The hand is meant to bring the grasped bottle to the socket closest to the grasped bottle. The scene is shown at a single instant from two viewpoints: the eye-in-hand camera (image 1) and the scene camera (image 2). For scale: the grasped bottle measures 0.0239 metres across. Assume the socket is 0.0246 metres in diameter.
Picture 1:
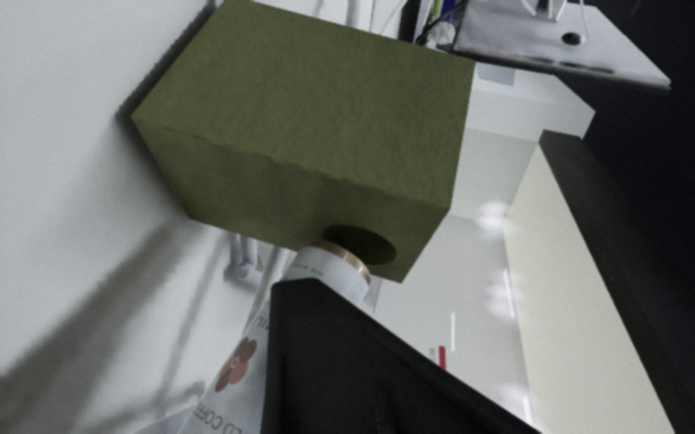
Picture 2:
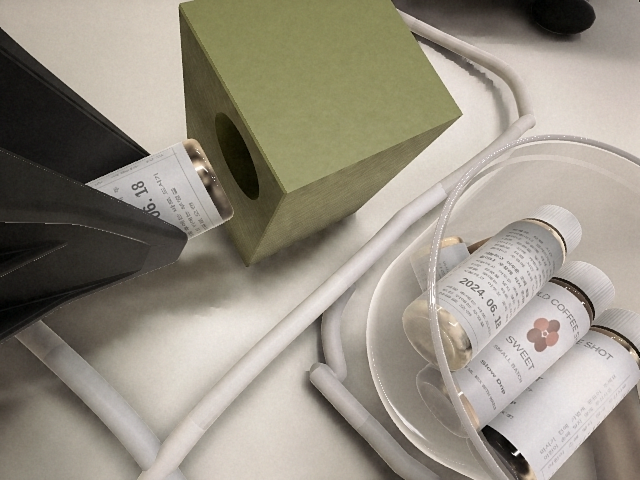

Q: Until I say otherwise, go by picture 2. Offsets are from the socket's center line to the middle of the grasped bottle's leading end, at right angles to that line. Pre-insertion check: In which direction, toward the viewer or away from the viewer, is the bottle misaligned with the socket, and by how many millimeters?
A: Away from the viewer, 4 mm
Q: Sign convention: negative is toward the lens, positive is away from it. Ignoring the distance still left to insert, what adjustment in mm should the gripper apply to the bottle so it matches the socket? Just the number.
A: -4
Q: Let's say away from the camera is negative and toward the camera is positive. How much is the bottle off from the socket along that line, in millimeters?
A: -4 mm
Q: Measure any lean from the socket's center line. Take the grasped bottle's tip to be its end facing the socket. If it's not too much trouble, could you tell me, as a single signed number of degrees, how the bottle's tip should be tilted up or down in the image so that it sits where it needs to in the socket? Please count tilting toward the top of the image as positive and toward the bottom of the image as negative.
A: -3°
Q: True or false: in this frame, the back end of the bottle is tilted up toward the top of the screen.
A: False
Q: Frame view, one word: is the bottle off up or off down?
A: down
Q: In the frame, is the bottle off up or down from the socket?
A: down
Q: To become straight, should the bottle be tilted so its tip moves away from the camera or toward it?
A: It should be tilted so its tip moves away from the camera.
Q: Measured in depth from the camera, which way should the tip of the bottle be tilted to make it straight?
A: Away from the camera
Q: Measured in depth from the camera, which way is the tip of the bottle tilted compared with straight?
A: Toward the camera
